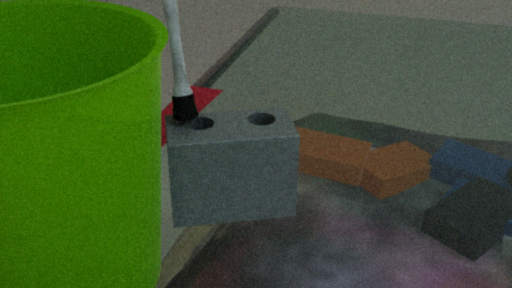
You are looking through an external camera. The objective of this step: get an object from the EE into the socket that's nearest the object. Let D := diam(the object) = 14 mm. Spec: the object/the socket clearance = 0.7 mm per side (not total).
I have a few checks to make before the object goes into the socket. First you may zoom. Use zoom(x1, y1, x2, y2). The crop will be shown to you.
zoom(80, 20, 220, 160)
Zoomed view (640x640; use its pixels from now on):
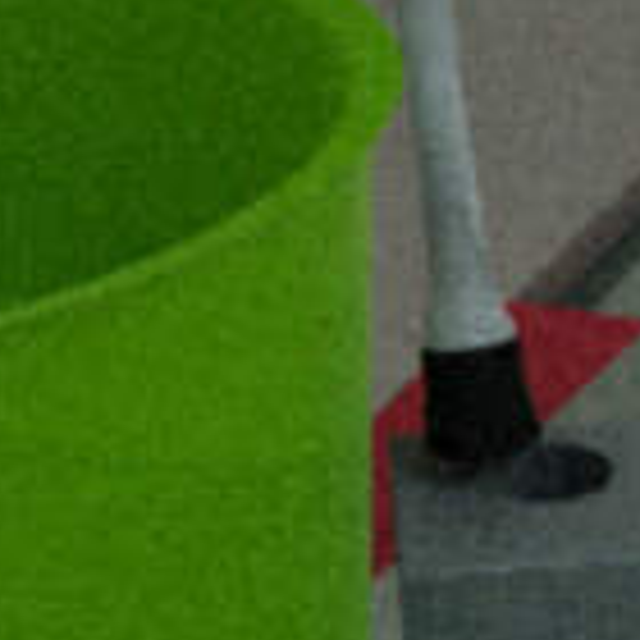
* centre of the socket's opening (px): [547, 472]
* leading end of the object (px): [484, 446]
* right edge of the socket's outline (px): [614, 469]
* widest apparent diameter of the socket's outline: 131 px
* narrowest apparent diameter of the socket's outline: 60 px
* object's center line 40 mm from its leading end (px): [436, 106]
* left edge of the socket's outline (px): [480, 474]
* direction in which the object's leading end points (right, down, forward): [0.10, 0.95, 0.29]
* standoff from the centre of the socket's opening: 3.0 mm
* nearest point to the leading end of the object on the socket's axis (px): [546, 449]
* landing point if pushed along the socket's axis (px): [485, 469]

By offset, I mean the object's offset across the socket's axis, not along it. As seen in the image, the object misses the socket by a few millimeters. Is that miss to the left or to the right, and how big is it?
To the left, 7.3 mm

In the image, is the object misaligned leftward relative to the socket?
Yes

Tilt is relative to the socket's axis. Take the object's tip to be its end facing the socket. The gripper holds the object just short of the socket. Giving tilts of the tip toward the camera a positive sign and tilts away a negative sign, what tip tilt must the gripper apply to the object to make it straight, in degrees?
-13°

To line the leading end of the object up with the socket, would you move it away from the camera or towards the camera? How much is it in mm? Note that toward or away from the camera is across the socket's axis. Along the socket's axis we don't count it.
towards, 1.5 mm

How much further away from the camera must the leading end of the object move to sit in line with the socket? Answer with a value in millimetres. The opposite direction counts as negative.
-1.5

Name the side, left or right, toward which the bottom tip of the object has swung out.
right

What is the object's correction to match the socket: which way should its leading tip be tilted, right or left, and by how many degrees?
Left, 5 degrees
